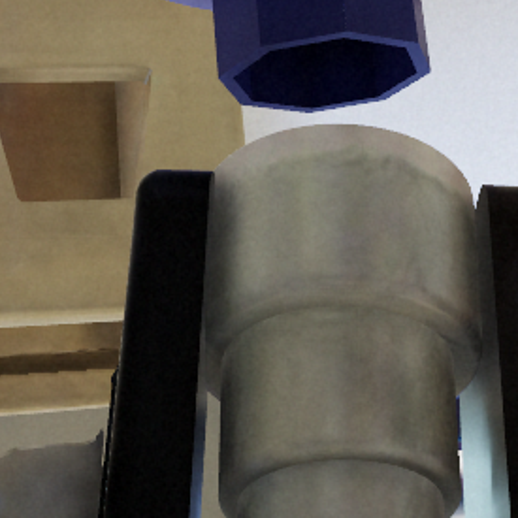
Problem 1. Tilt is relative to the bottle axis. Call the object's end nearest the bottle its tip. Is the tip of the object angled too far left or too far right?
Too far right

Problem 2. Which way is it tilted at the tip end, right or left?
right

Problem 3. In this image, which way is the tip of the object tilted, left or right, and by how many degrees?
Right, 5 degrees

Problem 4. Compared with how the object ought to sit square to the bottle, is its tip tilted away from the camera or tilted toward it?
Away from the camera
